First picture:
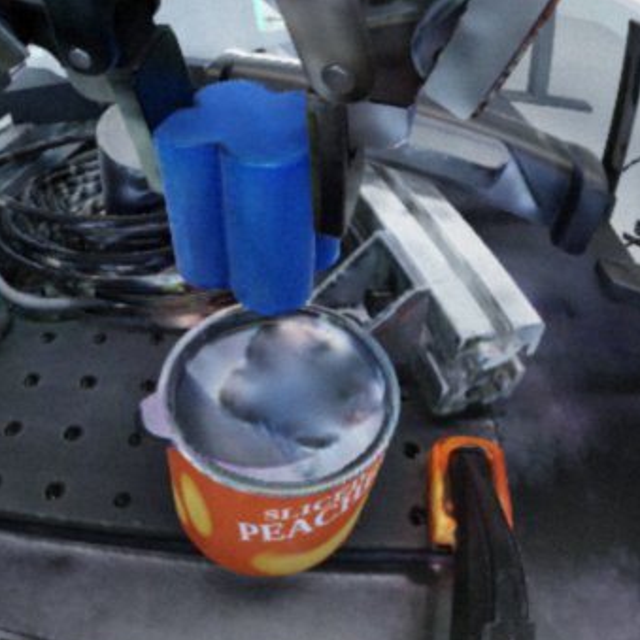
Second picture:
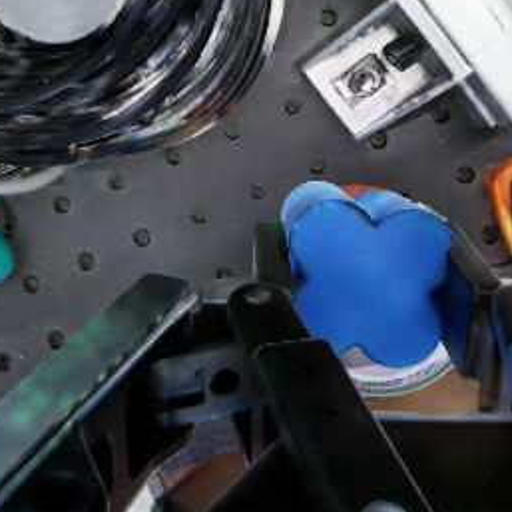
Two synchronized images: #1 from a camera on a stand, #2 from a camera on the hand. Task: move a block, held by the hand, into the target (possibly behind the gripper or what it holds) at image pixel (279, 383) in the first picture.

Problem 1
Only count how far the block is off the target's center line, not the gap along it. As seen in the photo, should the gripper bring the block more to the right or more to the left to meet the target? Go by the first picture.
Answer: It should bring it more to the right.
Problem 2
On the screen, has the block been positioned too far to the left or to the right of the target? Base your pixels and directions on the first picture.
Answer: It has been positioned too far to the left.
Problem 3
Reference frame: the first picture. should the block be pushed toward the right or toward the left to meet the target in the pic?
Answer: toward the right
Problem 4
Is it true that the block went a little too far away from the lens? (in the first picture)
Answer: Yes
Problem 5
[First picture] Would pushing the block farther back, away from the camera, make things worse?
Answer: Yes
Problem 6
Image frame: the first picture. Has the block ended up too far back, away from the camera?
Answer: Yes
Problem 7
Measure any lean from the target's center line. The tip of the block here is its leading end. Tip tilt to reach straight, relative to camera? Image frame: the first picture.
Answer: 2° toward the camera.
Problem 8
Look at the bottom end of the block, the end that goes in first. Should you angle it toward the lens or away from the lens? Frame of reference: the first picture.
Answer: toward
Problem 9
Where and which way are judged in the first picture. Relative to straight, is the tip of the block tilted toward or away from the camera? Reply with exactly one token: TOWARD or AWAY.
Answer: AWAY
